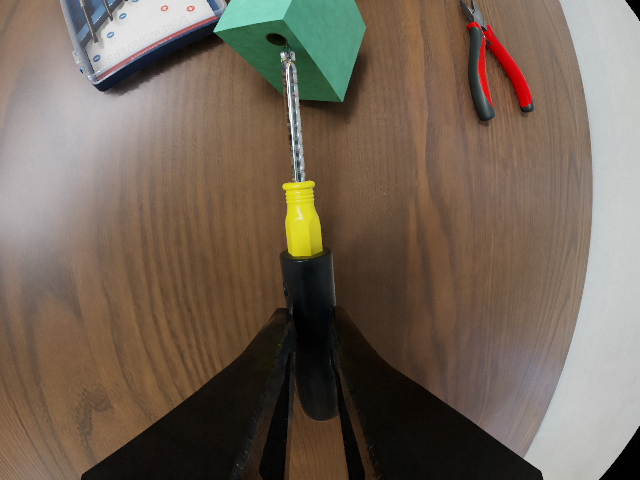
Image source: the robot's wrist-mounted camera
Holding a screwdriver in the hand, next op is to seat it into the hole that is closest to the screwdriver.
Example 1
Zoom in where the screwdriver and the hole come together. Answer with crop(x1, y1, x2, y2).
crop(200, 10, 340, 150)
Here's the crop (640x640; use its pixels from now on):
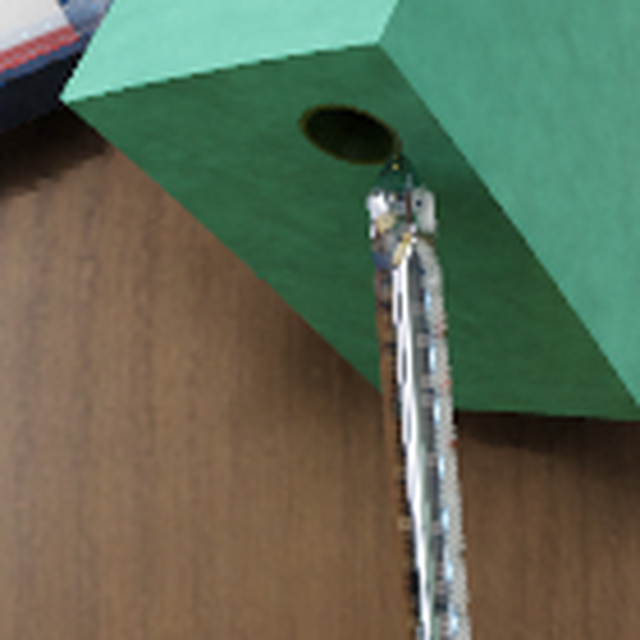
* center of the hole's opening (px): (350, 135)
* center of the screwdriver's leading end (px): (397, 154)
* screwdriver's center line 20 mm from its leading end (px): (417, 405)
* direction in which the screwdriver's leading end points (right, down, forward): [-0.09, -0.97, -0.24]
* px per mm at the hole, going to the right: 13.6

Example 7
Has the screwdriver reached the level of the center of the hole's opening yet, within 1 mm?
yes
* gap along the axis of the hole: 0.6 mm
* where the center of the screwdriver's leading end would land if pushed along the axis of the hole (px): (400, 148)
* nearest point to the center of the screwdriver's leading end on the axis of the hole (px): (347, 141)

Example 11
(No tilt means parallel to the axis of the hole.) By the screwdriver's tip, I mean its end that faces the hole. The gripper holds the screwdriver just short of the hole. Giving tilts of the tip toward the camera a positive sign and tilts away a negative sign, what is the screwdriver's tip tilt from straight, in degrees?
+5.1°
